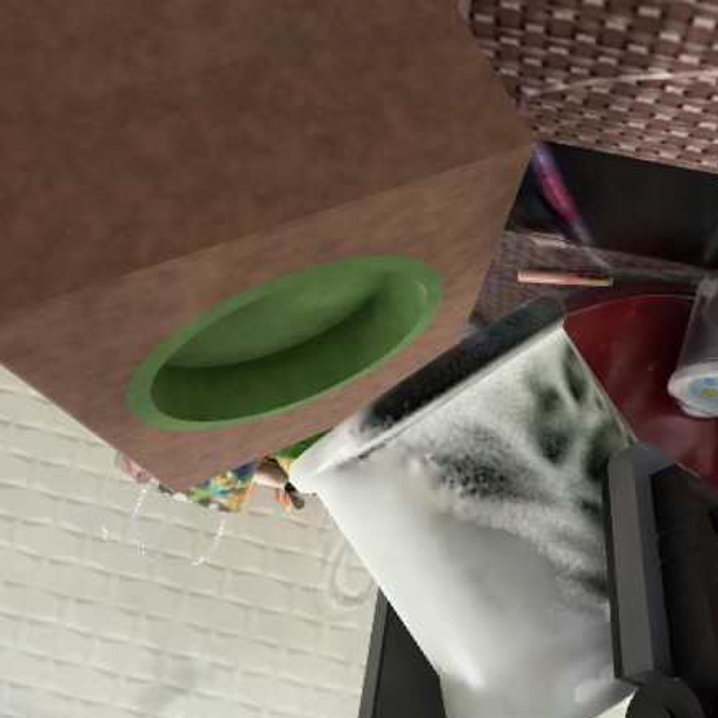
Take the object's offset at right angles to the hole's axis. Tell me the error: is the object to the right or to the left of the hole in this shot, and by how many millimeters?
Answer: To the right, 21.4 millimeters

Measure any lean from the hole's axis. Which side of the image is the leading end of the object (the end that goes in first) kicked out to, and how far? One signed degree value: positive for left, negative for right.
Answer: 9°

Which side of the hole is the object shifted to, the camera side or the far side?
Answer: The camera side, 20.7 mm.

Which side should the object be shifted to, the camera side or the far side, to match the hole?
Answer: The far side, 20.7 mm.

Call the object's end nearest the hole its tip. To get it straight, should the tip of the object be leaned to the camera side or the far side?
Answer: Lean it 11° to the far side.
